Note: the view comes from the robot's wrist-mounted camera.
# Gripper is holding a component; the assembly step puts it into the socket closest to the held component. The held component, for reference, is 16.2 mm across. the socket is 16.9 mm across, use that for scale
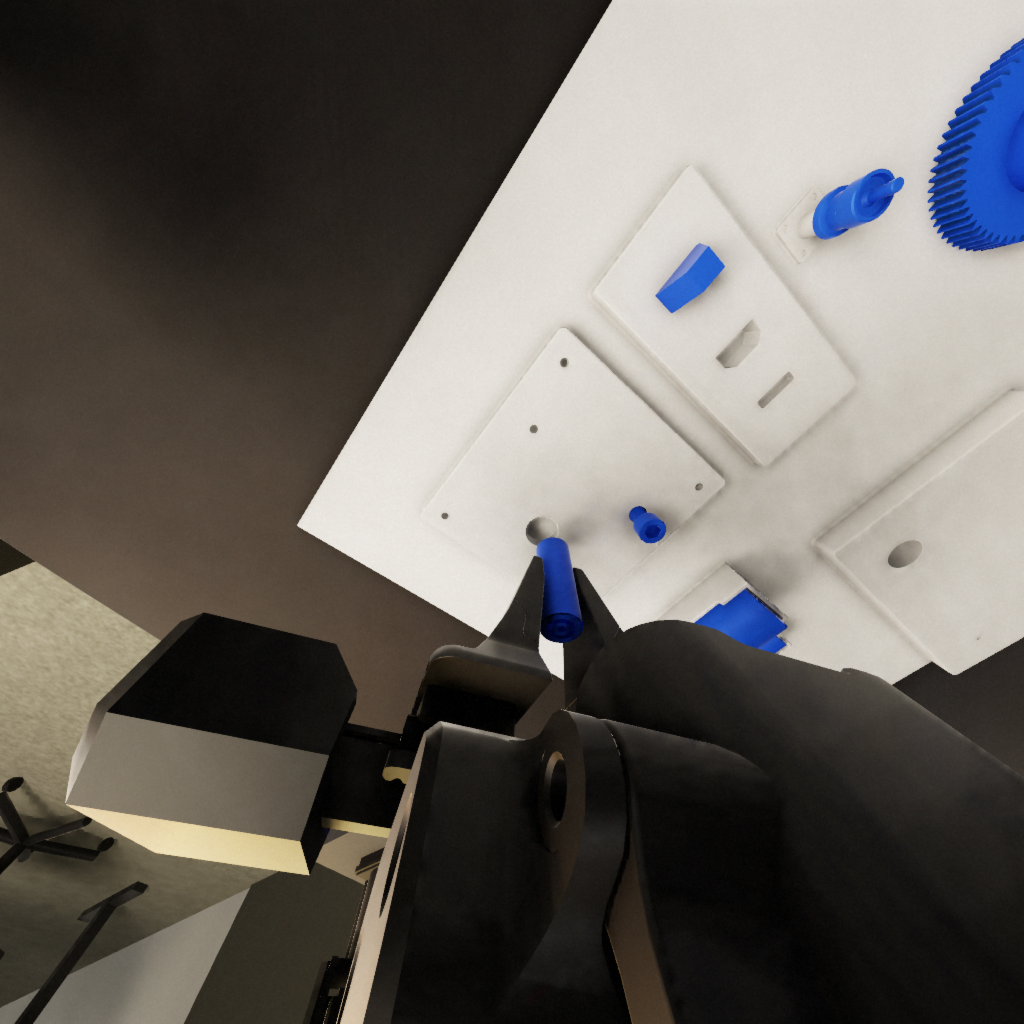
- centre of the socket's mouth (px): (542, 531)
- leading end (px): (552, 550)
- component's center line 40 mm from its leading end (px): (559, 611)
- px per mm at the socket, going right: 1.9
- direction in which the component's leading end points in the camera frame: [0.04, -0.50, 0.86]
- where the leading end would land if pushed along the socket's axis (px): (549, 539)
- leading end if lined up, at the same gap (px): (544, 542)
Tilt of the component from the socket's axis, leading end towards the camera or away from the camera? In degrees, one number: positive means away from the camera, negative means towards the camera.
-5
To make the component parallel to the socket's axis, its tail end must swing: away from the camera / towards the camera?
towards
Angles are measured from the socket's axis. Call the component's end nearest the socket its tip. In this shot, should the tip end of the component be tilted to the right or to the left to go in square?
It should be tilted to the left.
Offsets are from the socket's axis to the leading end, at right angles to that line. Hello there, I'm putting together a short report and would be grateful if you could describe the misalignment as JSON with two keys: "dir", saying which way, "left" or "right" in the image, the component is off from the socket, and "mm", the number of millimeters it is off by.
{"dir": "right", "mm": 2.6}
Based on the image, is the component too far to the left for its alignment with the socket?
No
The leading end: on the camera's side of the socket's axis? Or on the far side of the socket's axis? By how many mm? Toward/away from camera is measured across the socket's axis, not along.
far side, 5.5 mm
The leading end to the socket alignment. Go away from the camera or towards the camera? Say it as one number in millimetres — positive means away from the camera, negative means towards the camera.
-5.5
